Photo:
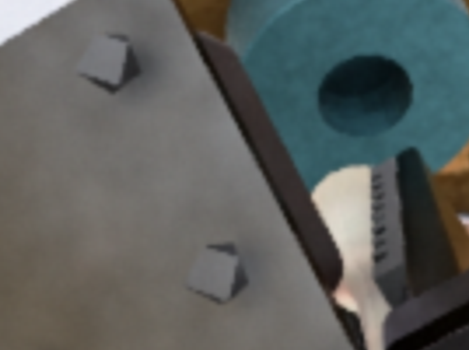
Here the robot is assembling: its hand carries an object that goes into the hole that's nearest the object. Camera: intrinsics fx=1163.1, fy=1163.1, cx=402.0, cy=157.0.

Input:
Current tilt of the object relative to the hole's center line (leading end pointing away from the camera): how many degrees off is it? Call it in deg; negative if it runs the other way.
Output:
1
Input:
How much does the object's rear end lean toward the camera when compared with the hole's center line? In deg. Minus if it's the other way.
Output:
1
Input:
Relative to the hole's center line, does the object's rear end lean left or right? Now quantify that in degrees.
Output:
0°
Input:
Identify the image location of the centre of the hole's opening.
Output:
[365, 96]
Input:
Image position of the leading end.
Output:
[355, 205]
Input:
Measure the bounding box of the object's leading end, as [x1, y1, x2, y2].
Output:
[308, 165, 403, 242]
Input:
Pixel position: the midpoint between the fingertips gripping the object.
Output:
[378, 254]
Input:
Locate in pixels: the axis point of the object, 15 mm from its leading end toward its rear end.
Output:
[370, 268]
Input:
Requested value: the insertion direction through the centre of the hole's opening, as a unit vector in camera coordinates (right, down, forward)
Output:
[-0.18, -0.57, 0.80]
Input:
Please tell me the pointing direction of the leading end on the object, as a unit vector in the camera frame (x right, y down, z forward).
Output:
[-0.17, -0.56, 0.81]
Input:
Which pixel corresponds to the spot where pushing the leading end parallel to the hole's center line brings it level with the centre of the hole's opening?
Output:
[330, 103]
